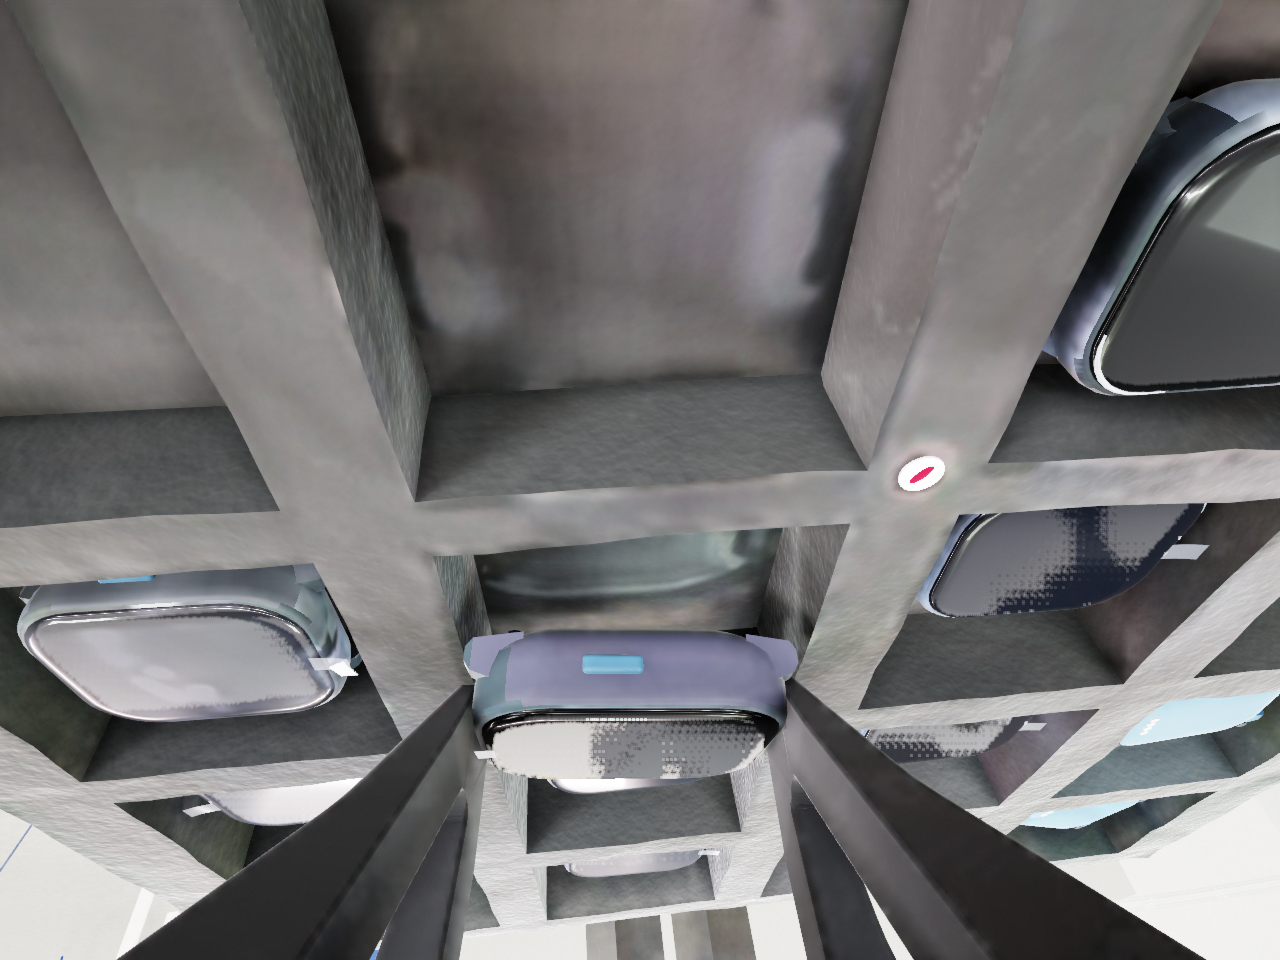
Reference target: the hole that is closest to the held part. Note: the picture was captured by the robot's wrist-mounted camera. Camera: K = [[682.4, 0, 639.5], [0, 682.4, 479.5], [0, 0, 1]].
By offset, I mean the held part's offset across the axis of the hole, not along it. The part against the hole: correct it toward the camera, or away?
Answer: away
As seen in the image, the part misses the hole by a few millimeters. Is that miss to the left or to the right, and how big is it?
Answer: To the left, 2.7 mm
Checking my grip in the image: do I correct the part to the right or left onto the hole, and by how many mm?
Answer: Right, 2.7 mm
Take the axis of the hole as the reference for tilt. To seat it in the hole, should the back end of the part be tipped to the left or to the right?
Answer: right
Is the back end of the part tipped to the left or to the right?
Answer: left
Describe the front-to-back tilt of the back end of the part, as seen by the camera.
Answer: Leaning away from the camera
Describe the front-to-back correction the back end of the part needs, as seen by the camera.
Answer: Leaning toward the camera
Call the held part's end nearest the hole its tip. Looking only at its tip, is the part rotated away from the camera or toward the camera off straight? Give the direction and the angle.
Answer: Toward the camera, 8°
